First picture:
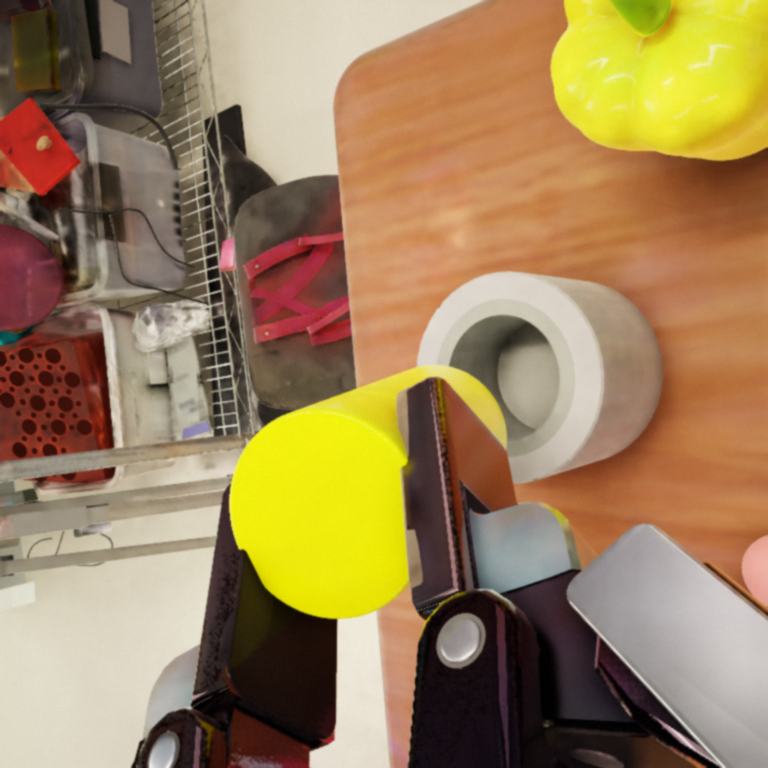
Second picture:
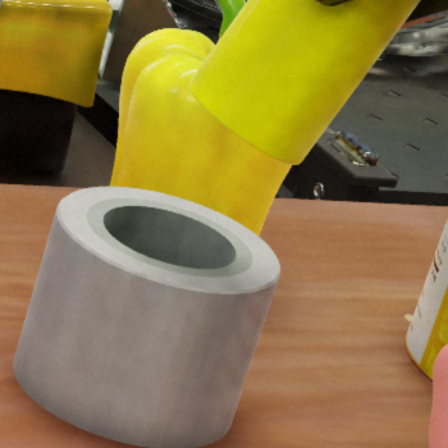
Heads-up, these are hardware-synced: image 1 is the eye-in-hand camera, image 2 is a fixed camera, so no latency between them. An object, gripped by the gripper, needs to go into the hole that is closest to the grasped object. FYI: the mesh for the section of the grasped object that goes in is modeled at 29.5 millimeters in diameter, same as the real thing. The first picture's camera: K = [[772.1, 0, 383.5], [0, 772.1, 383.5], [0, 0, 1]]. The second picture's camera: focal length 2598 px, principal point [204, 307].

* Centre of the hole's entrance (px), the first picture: [501, 378]
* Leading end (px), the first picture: [436, 435]
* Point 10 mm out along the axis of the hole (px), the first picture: [479, 380]
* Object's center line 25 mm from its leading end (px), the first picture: [398, 461]
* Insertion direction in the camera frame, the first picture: [0.62, -0.05, 0.78]
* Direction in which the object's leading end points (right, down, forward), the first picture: [0.33, -0.12, 0.94]
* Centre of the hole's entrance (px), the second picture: [169, 236]
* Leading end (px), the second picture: [244, 124]
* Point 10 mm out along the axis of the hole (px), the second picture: [182, 196]
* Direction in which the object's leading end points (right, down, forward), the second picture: [-0.57, 0.78, 0.26]
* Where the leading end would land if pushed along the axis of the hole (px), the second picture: [201, 259]
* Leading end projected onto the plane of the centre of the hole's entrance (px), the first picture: [513, 421]
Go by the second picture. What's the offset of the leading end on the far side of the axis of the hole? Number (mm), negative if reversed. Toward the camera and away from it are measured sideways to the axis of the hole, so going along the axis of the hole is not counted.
-7
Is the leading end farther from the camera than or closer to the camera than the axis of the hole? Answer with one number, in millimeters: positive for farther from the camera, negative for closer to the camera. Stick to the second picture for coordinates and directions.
-7
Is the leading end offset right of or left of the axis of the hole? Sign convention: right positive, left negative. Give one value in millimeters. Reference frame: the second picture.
+8
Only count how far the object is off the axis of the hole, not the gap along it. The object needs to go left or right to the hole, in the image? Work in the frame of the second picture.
Left
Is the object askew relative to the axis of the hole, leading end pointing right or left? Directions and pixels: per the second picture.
Left
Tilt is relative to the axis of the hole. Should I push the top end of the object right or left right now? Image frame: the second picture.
Left
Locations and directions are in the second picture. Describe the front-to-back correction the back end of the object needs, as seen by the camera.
Leaning toward the camera
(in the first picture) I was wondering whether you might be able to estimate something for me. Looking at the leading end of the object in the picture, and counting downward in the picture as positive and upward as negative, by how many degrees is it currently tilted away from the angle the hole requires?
-7°
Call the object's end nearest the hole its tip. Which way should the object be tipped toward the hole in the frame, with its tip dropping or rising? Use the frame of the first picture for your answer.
dropping
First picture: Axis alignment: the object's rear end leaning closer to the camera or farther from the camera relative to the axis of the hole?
Closer
